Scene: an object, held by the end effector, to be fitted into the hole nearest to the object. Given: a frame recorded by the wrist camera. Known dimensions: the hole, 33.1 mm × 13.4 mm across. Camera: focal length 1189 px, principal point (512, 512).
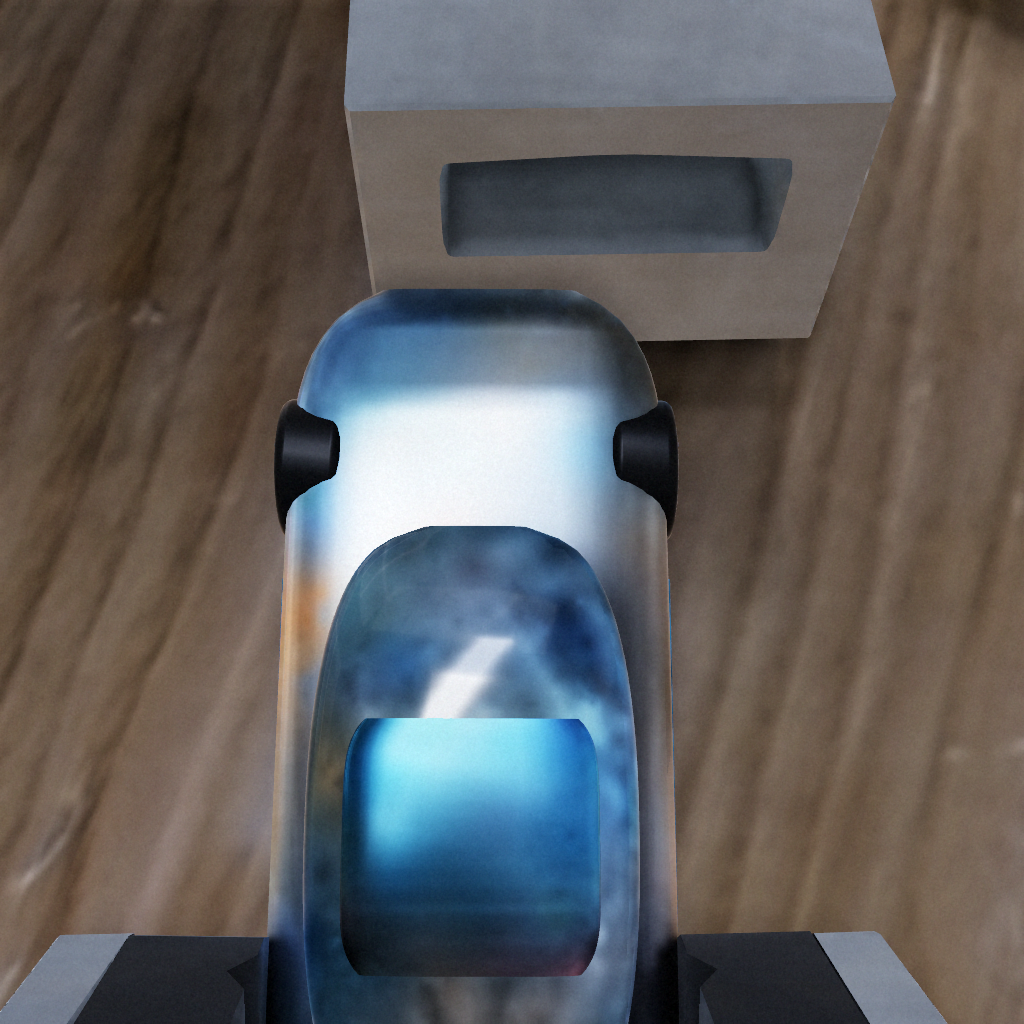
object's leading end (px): (479, 290)
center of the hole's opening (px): (613, 206)
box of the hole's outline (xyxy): [437, 151, 799, 257]
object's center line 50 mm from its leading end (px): (474, 910)
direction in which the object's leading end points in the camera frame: [0.00, -0.98, 0.21]
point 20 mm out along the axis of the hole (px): (628, 376)
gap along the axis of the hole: 16 mm
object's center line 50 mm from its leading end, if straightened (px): (489, 900)
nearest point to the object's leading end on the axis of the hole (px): (624, 336)
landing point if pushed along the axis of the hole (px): (477, 157)
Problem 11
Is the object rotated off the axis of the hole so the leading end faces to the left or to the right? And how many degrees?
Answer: right, 3 deg
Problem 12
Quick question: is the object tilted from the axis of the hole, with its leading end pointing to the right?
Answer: yes
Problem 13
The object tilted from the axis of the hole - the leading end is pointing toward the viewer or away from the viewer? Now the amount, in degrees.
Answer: toward, 17 deg
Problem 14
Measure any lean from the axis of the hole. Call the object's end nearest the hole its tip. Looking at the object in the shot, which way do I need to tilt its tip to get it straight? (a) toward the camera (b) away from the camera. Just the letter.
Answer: b
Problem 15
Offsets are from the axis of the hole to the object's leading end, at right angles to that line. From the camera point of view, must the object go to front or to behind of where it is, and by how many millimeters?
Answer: To behind, 8 mm
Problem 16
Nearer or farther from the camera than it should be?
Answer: nearer
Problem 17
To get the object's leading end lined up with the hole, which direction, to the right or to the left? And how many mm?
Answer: right, 12 mm
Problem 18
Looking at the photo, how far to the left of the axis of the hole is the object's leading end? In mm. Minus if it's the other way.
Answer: 12
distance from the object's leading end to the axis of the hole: 14 mm
